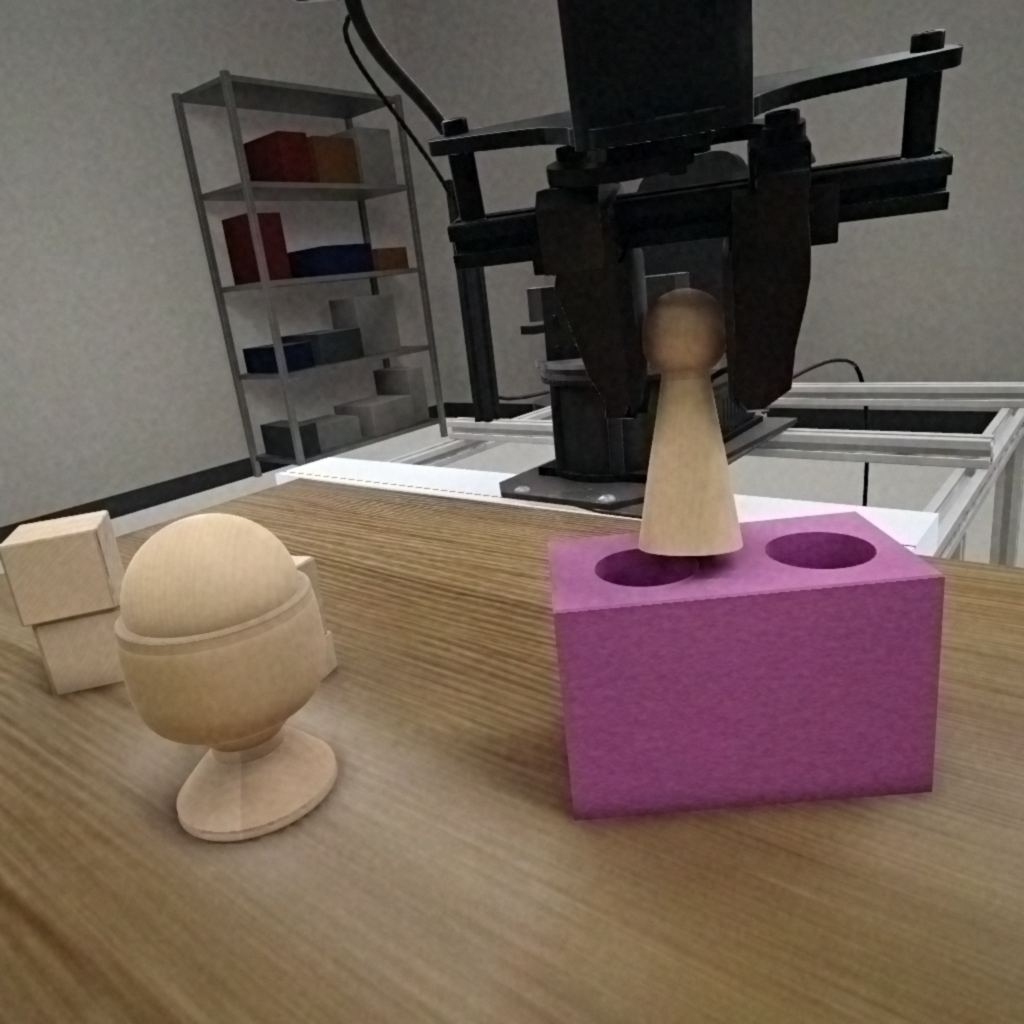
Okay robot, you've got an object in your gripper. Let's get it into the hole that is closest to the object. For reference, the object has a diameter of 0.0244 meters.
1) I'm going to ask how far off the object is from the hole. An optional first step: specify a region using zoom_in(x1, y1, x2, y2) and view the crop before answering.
zoom_in(470, 140, 990, 660)
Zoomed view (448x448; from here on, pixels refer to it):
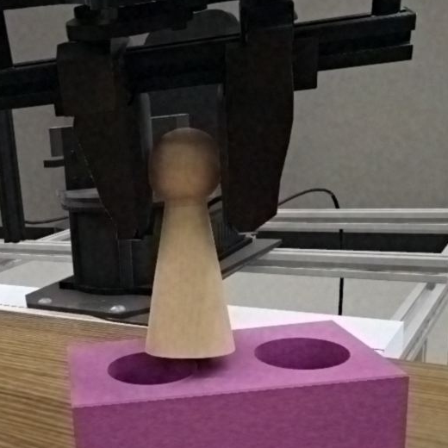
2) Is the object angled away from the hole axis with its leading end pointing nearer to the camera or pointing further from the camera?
Nearer
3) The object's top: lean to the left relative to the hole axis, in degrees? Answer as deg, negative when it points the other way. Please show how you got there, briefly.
Leading end at (189, 350)
50 mm back along its center line: (184, 167)
If it were straight, that would be at (181, 167)
The difference has a component of 4.6 px to the right
At about 3.91 px/mm, that's 4.6 / 3.91 = 1.2 mm
Its top leans asin(1.2 / 50) = 1° that way, so its leading end points to the left
Answer: -1
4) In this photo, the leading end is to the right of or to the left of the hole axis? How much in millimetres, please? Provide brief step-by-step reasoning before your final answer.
Leading end at (189, 350), hole at (151, 367)
Gap along the axis ≈ 4.7 mm
Pushed straight in, it lands at (190, 366)
Its miss has a component of 38.5 px to the right
Scale that way ≈ 3.61 px/mm
Offset = 38.5 / 3.61 = 10.7 mm
Answer: Right, 10.7 mm
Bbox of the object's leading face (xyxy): [145, 343, 235, 358]
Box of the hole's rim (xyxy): [107, 351, 197, 384]
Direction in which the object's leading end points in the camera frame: [0.05, 0.99, 0.12]
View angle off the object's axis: 80 degrees
